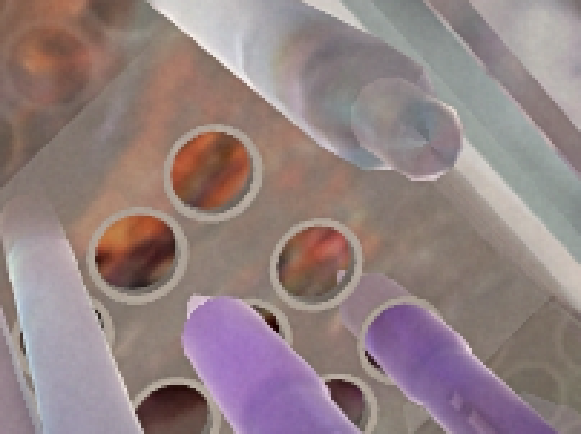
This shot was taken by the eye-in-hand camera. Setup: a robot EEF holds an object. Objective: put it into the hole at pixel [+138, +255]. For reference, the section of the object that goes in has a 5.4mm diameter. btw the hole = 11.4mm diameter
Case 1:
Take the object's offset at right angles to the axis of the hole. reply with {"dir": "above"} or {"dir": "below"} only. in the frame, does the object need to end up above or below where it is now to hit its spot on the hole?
{"dir": "above"}
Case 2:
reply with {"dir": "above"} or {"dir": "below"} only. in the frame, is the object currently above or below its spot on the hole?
{"dir": "below"}
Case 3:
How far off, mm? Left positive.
-7 mm
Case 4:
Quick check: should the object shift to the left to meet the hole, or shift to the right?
It should shift to the left.
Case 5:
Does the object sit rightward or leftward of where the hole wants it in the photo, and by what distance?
Rightward, 7 mm
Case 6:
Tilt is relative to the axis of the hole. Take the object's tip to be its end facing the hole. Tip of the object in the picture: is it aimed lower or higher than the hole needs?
lower
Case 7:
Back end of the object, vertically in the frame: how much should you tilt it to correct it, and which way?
2.3°, down
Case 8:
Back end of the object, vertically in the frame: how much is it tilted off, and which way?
2.3°, up
